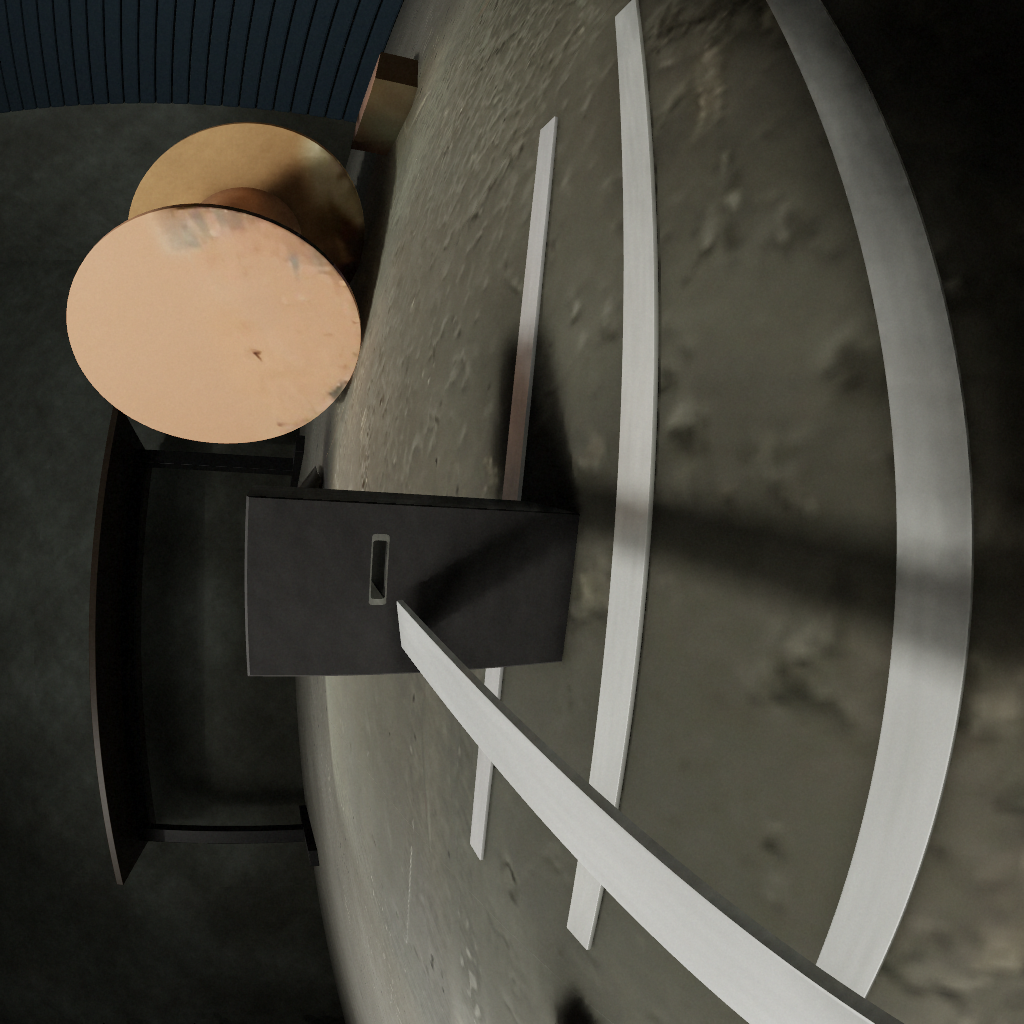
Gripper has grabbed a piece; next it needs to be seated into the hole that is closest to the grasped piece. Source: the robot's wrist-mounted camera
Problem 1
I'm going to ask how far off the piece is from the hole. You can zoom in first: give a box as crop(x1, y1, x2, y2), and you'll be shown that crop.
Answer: crop(270, 500, 520, 750)
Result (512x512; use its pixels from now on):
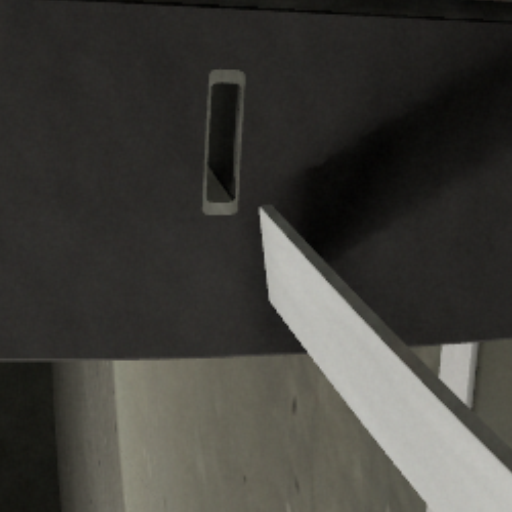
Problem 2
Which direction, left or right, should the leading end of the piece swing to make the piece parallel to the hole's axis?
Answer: Right
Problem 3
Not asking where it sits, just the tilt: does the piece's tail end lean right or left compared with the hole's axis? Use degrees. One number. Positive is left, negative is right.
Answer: -2
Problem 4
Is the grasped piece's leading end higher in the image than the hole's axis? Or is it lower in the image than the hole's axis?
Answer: Lower
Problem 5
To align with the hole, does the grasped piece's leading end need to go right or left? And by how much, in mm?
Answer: Left, 5 mm
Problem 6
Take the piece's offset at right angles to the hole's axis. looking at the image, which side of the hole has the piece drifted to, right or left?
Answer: right
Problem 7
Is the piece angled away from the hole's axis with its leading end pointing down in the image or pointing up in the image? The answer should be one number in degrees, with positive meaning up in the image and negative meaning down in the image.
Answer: 0
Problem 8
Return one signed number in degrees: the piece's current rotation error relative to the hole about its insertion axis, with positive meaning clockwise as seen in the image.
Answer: -9
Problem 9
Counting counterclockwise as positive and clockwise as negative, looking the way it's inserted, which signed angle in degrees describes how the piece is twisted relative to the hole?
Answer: 9°
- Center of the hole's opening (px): (223, 143)
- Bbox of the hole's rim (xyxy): [205, 82, 241, 202]
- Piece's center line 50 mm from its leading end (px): (412, 420)
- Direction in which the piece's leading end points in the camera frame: [-0.45, -0.13, 0.88]
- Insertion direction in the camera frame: [-0.42, -0.12, 0.90]
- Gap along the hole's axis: 2 mm
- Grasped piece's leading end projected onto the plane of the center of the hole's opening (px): (267, 249)
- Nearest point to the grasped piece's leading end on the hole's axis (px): (226, 147)
